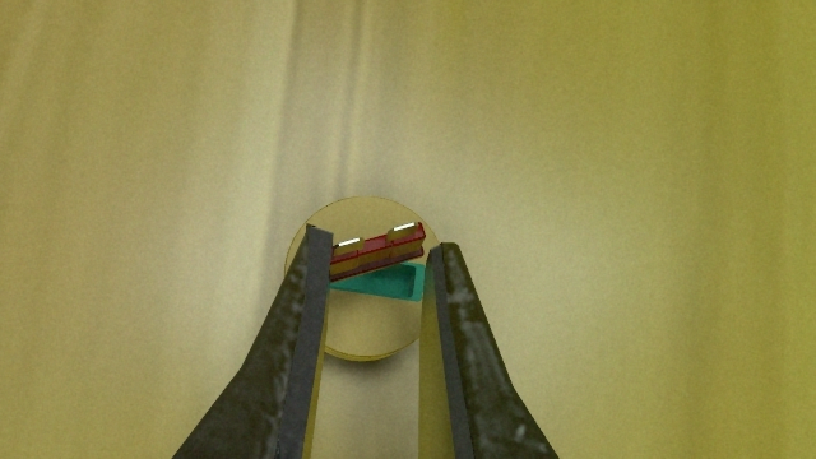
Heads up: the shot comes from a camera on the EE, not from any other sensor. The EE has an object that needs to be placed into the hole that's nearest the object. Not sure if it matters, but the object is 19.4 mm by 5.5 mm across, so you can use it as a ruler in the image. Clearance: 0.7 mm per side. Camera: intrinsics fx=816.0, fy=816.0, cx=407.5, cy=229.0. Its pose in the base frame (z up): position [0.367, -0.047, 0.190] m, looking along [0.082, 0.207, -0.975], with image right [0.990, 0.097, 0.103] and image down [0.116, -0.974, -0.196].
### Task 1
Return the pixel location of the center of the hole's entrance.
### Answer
(366, 274)

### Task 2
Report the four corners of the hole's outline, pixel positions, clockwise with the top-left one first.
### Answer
(320, 251), (416, 266), (412, 298), (315, 283)

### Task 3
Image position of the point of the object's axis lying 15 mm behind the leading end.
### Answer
(375, 240)

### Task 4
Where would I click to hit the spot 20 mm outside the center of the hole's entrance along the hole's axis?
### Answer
(372, 259)

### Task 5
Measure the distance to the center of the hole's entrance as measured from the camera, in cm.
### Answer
17.3 cm

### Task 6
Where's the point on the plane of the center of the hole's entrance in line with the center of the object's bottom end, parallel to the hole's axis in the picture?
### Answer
(364, 274)

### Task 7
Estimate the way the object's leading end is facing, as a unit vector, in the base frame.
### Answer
[0.01, -0.03, -1.00]

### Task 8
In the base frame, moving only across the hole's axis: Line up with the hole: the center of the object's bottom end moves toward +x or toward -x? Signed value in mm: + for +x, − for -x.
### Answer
1

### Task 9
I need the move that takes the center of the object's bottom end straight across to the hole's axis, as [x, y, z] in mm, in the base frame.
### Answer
[0.5, 0.0, 0.0]

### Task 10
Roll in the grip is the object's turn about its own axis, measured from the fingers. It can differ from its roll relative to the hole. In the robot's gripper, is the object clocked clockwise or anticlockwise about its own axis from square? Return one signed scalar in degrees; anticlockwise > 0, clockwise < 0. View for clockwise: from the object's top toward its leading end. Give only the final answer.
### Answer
21

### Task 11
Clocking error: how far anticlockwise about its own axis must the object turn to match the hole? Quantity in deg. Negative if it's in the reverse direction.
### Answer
-25

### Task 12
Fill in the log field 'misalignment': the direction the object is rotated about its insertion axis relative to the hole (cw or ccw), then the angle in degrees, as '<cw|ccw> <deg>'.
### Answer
ccw 25

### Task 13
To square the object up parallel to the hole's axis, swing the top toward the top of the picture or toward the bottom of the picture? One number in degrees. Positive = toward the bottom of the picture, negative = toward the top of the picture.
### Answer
2

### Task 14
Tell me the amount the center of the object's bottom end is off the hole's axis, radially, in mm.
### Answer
1 mm
